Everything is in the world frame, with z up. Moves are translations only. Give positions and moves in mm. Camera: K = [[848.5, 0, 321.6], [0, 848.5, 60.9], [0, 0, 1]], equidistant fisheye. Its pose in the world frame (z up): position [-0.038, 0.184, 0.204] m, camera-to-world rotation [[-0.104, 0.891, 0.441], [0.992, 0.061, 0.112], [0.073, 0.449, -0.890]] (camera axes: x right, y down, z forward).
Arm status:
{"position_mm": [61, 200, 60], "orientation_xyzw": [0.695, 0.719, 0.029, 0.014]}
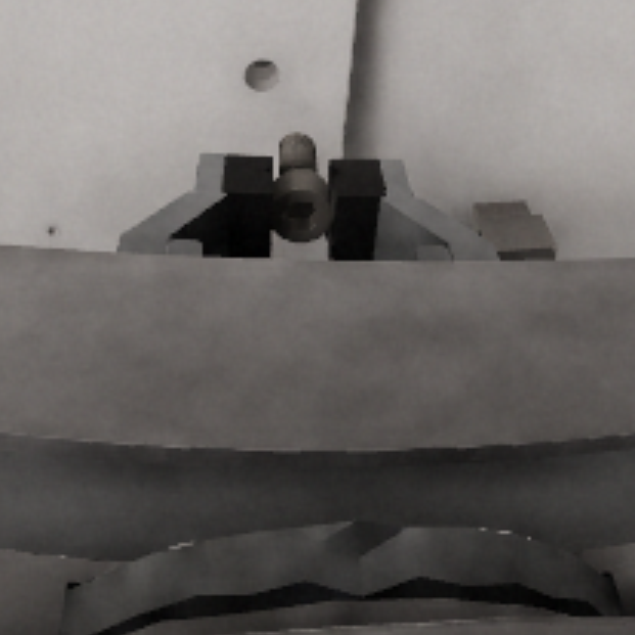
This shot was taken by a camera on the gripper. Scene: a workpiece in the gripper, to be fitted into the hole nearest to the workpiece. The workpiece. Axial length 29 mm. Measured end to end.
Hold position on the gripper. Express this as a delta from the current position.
[0, 0, 0]

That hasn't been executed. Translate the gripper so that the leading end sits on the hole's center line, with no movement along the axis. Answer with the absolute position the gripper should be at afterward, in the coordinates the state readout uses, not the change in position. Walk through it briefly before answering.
Now at [61, 200, 60]
Move by [-1, -8, 0]
x: 61 - 1 = 60
y: 200 - 8 = 192
z: 60 + 0 = 60
So: [60, 192, 60]
